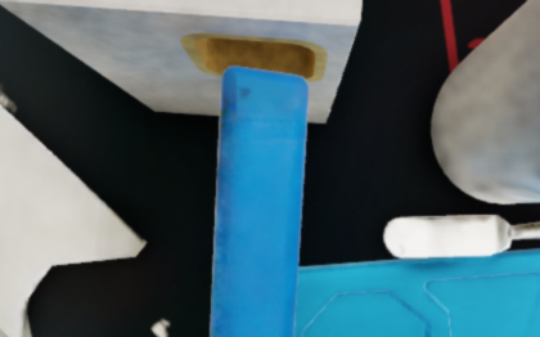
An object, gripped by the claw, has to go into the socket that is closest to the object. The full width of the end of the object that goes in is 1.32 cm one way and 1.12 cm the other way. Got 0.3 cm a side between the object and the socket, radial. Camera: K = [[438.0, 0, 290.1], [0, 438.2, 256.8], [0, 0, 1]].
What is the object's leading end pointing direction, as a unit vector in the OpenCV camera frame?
[0.05, -1.00, 0.05]

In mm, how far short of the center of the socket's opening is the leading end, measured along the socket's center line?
4 mm

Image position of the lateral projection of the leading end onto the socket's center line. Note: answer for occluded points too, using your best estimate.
[255, 87]

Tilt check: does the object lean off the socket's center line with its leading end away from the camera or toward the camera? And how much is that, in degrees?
away, 9.5°

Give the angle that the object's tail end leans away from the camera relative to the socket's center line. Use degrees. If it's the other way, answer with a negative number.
-9.5

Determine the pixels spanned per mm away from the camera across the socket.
2.0

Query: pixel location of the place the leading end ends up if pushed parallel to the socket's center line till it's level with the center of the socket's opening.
[266, 50]

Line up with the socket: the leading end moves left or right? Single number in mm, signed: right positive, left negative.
-1

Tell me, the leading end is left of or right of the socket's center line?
right

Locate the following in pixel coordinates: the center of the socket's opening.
[257, 60]

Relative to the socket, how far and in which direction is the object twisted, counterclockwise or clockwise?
It's twisted 6.7° clockwise.

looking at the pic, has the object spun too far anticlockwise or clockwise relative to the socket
clockwise

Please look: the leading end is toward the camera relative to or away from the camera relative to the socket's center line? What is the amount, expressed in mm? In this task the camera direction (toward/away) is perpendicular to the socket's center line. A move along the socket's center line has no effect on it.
toward, 5 mm

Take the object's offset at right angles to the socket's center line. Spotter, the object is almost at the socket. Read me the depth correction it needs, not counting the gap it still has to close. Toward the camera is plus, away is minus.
-5 mm

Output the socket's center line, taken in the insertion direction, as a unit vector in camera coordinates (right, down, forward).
[0.07, -0.99, -0.11]

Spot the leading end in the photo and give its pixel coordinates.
[265, 79]
